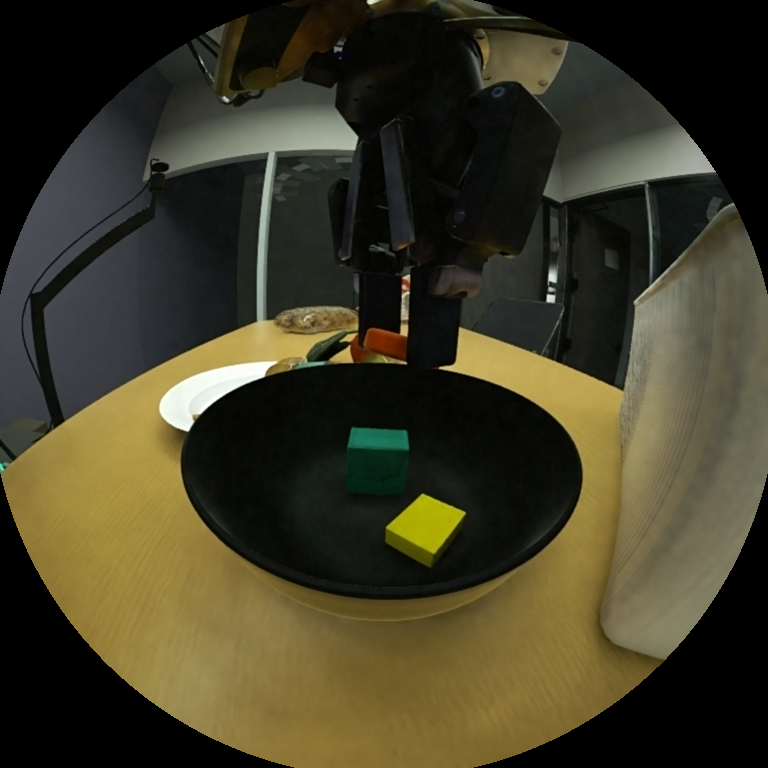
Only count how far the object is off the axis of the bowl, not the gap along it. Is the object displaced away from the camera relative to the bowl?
Yes
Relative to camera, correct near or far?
Near
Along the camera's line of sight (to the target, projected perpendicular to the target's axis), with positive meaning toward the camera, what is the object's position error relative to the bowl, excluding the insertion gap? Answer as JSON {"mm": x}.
{"mm": -10.8}
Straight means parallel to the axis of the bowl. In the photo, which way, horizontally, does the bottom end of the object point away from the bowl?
Left
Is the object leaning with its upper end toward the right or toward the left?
Its upper end is leaning toward the right.
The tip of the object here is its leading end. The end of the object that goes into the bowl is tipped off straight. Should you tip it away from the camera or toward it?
away
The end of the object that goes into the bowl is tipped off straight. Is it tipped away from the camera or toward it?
toward
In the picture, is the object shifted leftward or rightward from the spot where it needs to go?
It's shifted rightward.
